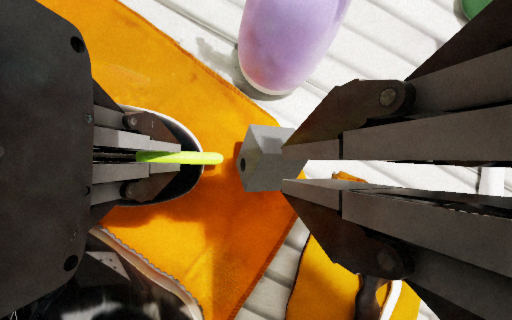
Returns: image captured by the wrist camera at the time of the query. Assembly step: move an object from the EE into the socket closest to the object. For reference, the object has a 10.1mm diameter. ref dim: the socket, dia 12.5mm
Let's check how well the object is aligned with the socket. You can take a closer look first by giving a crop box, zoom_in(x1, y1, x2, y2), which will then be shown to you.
zoom_in(160, 110, 260, 210)
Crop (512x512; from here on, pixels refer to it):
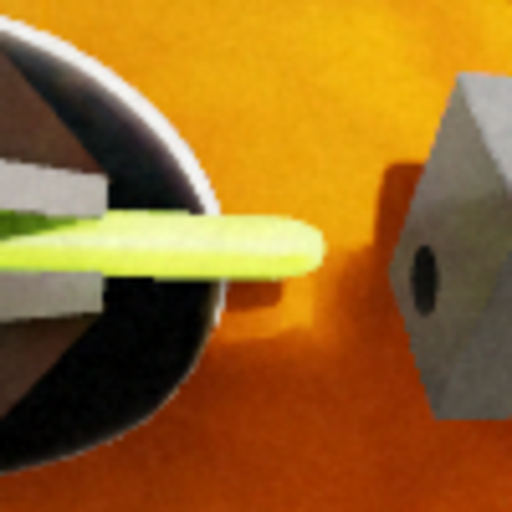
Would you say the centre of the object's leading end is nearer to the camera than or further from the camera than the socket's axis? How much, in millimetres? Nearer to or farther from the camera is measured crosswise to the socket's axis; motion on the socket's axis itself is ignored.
Hard to tell from this view: probably between 2.0 mm nearer and 8.0 mm further. I'd look again from closer, or from another side.
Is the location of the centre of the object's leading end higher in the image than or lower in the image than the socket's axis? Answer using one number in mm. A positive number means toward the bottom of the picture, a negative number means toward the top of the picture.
-5.1
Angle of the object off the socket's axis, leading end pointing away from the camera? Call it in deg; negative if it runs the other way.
1
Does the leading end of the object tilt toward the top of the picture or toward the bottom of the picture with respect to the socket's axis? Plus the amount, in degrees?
1° down
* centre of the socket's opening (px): [424, 280]
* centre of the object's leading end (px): [319, 249]
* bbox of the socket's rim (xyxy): [411, 244, 438, 317]
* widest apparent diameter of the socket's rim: 73 px
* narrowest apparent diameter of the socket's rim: 27 px
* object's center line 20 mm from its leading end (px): [197, 245]
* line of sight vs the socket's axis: 69°
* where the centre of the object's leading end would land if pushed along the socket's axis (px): [416, 250]
